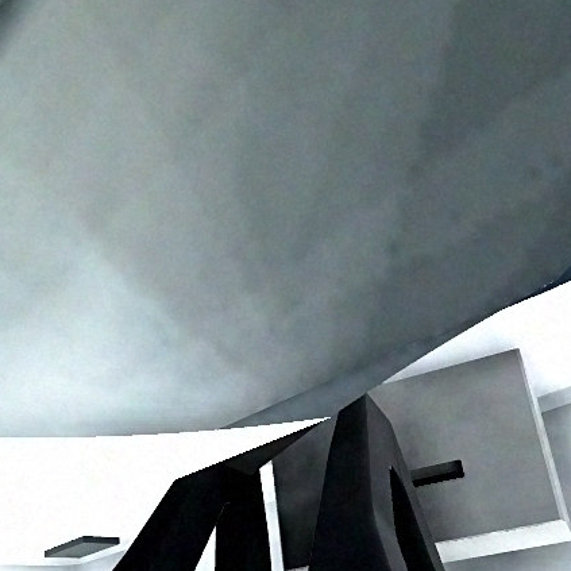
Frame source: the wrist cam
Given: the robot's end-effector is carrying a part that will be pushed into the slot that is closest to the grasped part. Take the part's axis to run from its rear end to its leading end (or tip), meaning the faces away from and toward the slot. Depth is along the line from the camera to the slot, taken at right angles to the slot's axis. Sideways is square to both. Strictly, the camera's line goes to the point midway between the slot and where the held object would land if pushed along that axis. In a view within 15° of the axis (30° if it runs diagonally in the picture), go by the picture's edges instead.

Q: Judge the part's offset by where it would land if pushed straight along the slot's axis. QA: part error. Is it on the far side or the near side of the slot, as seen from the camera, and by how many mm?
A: Far side, 17.6 mm
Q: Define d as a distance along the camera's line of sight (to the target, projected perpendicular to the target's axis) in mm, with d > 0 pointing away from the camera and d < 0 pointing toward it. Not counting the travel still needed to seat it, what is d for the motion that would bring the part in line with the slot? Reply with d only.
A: -17.6
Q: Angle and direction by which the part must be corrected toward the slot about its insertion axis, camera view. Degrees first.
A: 23° clockwise
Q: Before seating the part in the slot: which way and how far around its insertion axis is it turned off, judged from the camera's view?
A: counterclockwise 23°
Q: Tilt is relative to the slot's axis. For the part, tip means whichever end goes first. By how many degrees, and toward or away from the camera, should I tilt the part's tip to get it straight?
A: 4 degrees, away from the camera.
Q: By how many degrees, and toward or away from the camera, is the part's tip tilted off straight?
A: 4 degrees, toward the camera.
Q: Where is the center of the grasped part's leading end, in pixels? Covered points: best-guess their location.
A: (302, 430)
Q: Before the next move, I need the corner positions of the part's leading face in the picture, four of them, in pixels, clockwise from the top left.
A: (245, 465), (354, 382), (361, 392), (250, 476)
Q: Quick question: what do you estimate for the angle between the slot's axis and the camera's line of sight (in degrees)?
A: 19
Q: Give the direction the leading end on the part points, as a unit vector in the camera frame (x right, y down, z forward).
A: [0.45, 0.32, 0.84]
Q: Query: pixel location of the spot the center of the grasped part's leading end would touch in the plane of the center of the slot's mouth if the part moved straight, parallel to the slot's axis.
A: (323, 443)
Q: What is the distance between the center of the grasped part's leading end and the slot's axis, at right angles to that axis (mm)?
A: 17.6
